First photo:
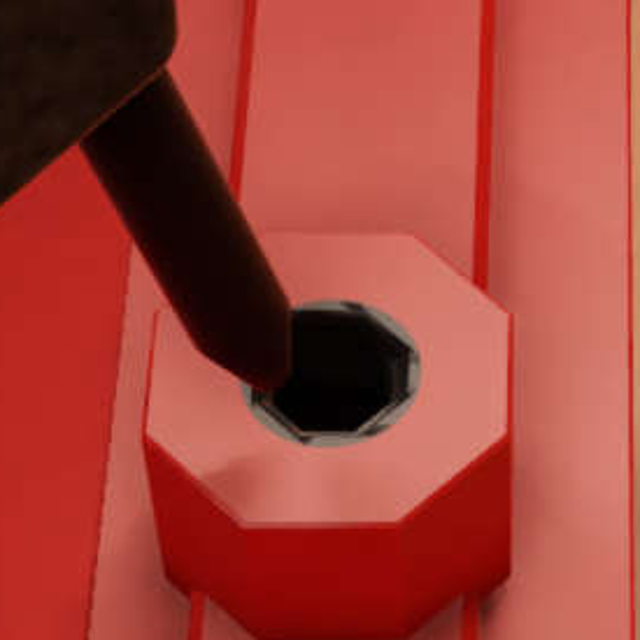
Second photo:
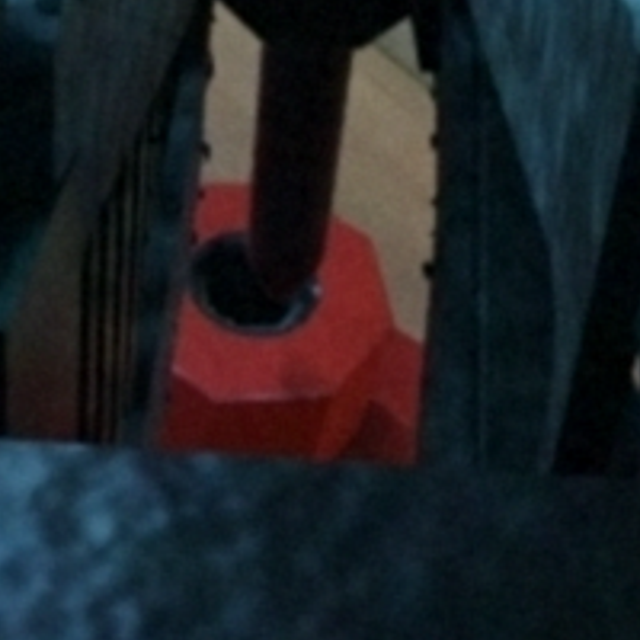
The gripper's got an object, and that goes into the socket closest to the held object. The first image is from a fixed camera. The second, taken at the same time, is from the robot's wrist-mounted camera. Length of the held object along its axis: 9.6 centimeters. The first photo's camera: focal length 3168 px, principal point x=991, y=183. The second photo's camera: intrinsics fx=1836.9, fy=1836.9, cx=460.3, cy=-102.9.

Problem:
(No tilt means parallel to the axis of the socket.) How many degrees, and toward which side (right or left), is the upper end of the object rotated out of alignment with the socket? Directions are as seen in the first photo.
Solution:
14° to the left
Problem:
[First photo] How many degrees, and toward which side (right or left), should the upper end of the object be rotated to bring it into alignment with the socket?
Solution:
14° to the right
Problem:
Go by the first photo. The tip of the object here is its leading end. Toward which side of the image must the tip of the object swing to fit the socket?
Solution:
Left
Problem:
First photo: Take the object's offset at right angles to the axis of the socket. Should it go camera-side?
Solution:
No.
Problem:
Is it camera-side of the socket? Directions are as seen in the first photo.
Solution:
Yes.
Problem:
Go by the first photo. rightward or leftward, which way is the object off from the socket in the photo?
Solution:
leftward
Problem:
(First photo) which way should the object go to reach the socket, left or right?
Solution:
right
